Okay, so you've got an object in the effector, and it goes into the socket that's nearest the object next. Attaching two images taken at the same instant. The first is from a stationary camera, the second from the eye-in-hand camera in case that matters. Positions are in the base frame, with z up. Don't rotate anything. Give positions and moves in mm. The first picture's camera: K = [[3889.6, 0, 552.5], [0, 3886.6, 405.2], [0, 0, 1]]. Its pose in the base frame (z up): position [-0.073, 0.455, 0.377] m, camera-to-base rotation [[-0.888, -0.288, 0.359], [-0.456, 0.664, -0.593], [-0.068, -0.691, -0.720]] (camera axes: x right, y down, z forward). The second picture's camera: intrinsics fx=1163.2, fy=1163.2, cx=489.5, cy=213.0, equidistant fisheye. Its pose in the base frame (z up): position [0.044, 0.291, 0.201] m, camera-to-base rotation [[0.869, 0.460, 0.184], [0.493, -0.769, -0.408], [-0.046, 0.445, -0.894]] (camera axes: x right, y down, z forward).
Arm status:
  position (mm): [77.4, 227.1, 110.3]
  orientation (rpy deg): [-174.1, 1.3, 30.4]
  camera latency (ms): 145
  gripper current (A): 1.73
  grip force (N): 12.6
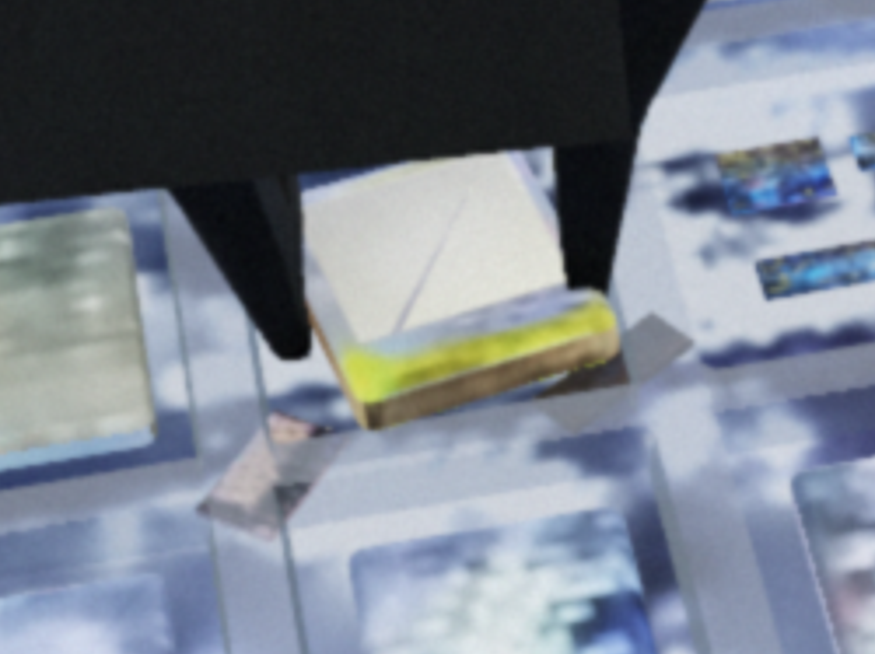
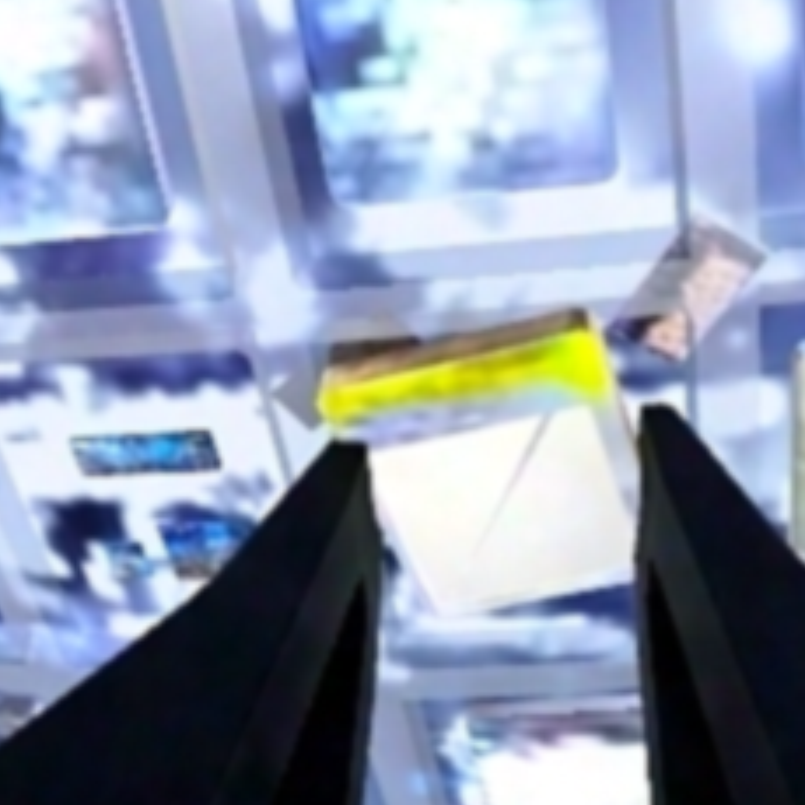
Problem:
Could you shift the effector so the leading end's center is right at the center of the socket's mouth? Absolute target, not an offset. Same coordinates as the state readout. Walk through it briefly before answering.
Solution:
Now at [77.4, 227.1, 110.3]
Move by [6.2, -6.5, -1.5]
x: 77.4 + 6.2 = 83.6
y: 227.1 - 6.5 = 220.6
z: 110.3 - 1.5 = 108.8
So: [83.6, 220.6, 108.8]
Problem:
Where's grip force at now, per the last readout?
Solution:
12.6 N
